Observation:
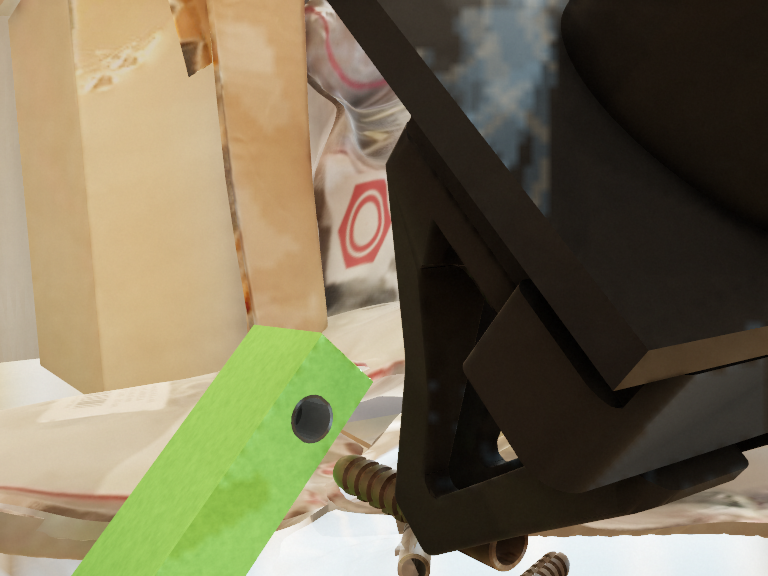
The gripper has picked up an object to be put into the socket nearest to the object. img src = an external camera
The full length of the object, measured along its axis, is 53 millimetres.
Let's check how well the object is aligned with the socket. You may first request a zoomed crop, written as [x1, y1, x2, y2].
[230, 380, 420, 570]
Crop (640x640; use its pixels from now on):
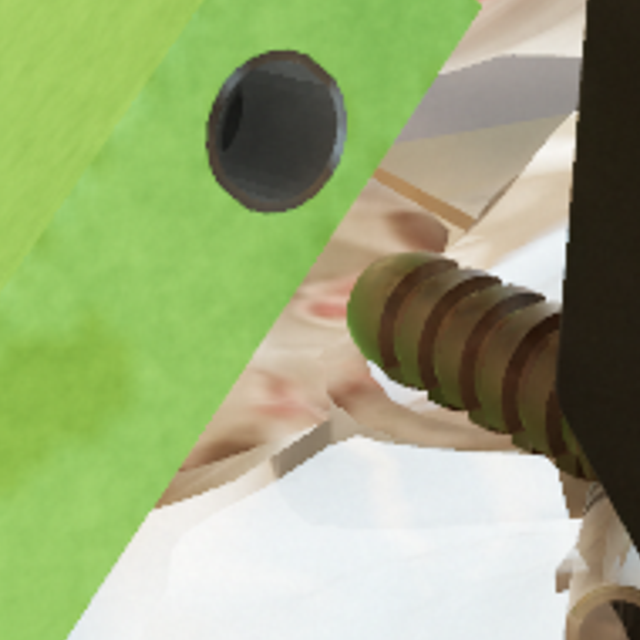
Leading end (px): (388, 304)
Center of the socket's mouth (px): (277, 131)
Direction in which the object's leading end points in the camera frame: [-0.60, -0.11, 0.79]
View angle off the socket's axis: 32.2°

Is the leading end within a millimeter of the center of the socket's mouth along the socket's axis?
No
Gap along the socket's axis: 14 mm
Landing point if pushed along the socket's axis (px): (282, 270)
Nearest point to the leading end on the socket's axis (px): (383, 159)
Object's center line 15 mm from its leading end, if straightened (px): (517, 346)

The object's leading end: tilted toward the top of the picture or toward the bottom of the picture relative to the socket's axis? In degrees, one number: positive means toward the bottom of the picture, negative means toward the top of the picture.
-4.2

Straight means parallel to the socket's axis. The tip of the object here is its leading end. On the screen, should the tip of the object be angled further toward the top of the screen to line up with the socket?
No

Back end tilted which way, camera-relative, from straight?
Away from the camera.

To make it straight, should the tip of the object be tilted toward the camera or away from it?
The tip should be tilted 3.4° away from the camera.

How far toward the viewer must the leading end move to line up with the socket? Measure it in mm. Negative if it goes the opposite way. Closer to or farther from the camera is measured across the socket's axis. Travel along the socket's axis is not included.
4

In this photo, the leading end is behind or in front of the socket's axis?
Behind
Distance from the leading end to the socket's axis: 10 mm
